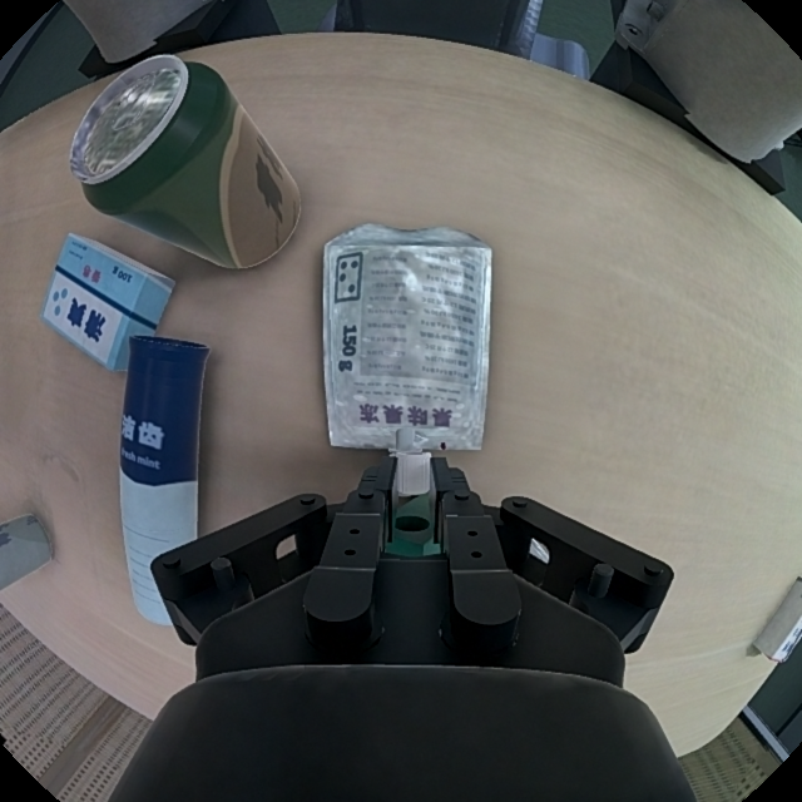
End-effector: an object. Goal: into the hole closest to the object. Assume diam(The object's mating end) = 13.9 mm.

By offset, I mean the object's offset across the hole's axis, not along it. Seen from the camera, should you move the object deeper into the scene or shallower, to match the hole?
Shallower
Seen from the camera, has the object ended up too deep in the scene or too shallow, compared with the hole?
Too deep
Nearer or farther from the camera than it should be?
farther
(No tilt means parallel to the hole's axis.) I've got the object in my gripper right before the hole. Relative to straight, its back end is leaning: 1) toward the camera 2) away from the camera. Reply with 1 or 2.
2
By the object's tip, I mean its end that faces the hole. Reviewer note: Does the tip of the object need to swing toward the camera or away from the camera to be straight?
The tip needs to swing 10° away from the camera.
